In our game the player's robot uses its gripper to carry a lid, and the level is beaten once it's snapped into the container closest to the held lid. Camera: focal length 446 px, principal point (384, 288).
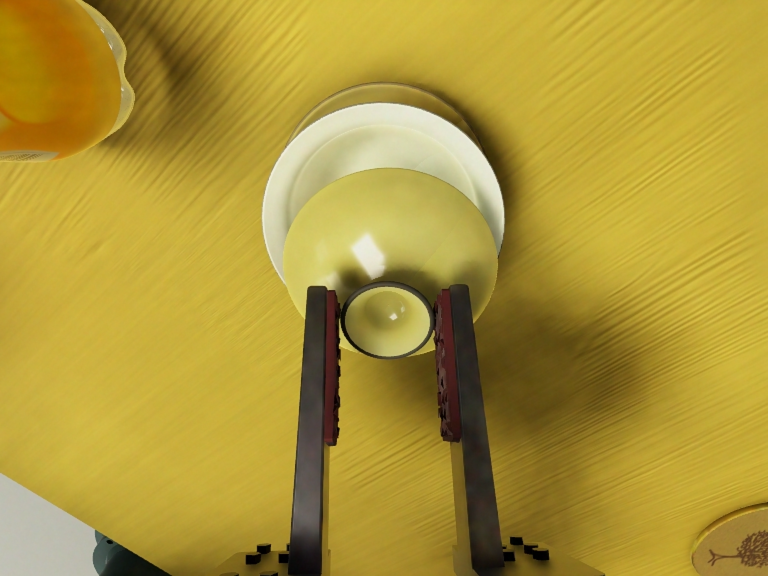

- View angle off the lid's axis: 29 degrees
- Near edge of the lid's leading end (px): (400, 167)
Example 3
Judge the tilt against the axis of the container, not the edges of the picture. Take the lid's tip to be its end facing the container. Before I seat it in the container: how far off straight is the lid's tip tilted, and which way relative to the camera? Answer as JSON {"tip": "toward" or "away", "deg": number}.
{"tip": "toward", "deg": 3}
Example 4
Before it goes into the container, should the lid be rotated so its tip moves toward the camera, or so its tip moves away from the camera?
It should be rotated so its tip moves away from the camera.
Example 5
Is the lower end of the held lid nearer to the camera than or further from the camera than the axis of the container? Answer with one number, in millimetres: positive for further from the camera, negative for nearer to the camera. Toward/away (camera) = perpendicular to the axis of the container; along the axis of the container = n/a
9
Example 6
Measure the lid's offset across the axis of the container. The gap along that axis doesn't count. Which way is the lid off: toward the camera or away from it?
Away from the camera, 9 mm.
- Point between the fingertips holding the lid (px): (387, 298)
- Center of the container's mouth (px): (382, 232)
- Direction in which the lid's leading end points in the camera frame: [0.03, -0.51, 0.86]
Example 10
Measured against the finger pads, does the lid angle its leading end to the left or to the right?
Right
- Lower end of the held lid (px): (389, 272)
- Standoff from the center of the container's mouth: 15 mm
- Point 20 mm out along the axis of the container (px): (379, 253)
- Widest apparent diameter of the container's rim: 234 px
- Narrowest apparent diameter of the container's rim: 221 px
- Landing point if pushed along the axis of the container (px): (390, 256)
